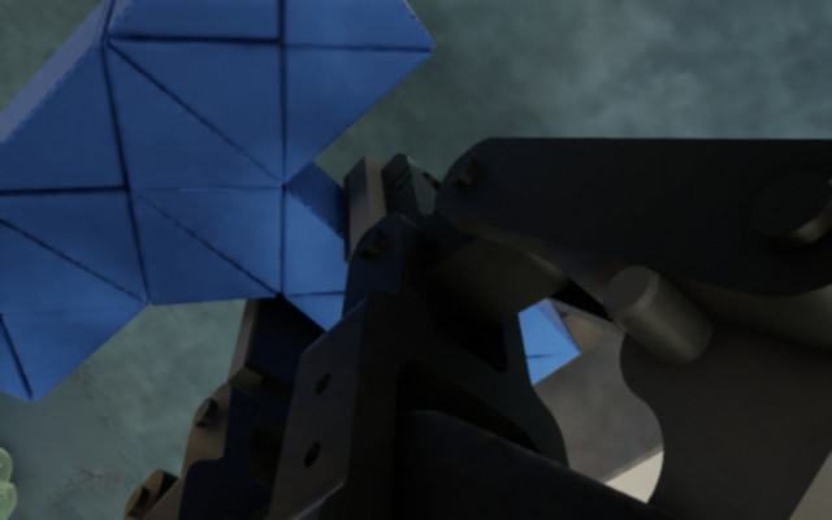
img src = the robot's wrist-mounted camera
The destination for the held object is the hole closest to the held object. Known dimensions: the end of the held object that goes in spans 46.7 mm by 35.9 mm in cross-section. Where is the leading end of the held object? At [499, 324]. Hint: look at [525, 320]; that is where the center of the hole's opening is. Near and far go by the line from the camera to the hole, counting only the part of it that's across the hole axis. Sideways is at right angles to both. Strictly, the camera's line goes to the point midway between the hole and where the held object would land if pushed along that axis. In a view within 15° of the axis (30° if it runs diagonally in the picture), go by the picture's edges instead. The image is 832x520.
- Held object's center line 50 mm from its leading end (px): [379, 224]
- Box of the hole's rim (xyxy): [463, 237, 606, 415]
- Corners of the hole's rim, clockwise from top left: [463, 304], [556, 237], [606, 340], [490, 415]
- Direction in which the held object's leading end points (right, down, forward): [0.61, 0.50, 0.62]
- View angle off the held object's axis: 43°
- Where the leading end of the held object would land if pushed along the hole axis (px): [546, 366]
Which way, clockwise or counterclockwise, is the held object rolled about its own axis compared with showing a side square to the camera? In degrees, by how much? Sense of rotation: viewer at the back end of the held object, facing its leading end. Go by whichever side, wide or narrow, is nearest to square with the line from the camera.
Clockwise, 18°
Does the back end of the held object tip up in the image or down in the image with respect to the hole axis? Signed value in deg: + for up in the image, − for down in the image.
-1
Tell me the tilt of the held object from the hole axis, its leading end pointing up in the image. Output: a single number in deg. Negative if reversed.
1
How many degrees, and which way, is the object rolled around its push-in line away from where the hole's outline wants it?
4° counterclockwise.
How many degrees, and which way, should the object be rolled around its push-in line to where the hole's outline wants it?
4° clockwise.
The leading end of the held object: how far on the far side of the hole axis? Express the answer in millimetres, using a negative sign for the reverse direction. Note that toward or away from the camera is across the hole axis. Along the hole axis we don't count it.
-20.7
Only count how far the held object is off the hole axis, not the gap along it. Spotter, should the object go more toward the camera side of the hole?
No
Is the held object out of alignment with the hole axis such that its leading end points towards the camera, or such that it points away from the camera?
Away
